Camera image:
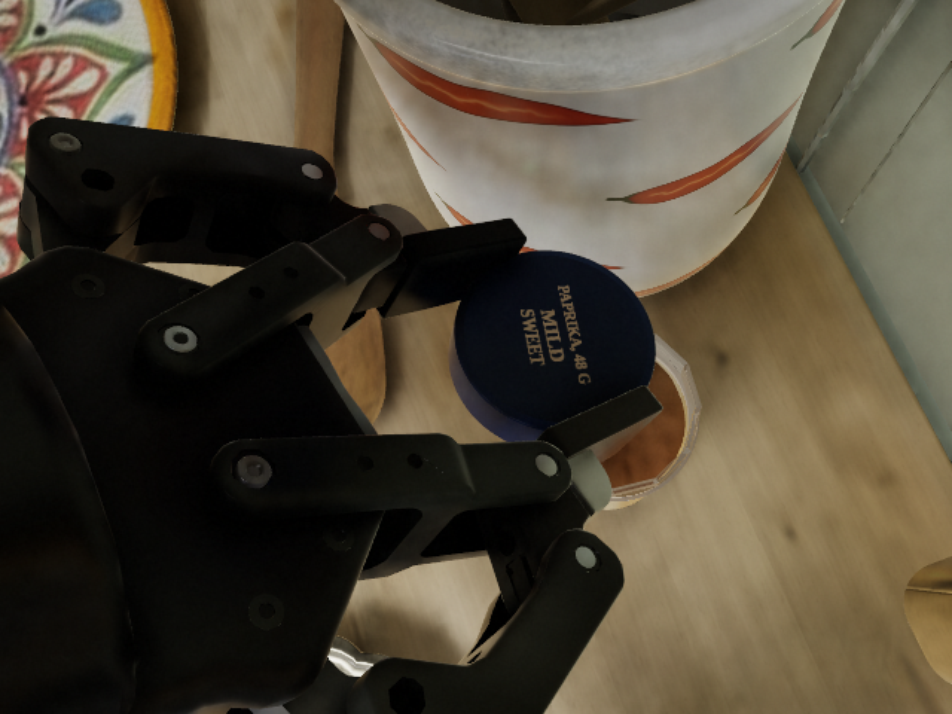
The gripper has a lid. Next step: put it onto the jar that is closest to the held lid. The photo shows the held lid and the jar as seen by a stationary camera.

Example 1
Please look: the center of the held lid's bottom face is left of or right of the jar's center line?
Left
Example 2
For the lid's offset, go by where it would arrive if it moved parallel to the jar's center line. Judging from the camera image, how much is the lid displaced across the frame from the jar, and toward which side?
16.4 mm toward the left
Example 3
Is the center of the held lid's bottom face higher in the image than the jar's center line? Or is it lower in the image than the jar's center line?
Higher
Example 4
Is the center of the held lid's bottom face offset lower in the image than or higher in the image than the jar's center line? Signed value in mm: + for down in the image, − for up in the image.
-11.0
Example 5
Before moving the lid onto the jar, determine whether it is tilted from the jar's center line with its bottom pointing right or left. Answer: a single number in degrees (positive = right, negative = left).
-14
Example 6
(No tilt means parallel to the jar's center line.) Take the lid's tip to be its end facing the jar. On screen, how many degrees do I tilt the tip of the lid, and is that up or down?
14°, up
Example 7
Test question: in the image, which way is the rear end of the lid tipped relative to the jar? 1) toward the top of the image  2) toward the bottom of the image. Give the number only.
1
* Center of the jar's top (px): (612, 406)
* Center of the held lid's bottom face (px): (546, 359)
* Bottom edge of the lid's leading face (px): (553, 453)
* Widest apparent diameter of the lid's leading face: 198 px
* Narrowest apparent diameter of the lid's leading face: 173 px
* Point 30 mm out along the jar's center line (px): (614, 382)
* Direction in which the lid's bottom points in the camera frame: [-0.11, 0.46, 0.88]
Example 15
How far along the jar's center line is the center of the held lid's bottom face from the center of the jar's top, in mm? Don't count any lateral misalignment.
Hard to tell when looking along the axis: about 2 to 25 mm. A side view would settle it.
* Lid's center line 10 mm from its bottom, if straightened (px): (543, 349)
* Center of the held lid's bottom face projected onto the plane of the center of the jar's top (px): (548, 366)
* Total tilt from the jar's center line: 20 degrees
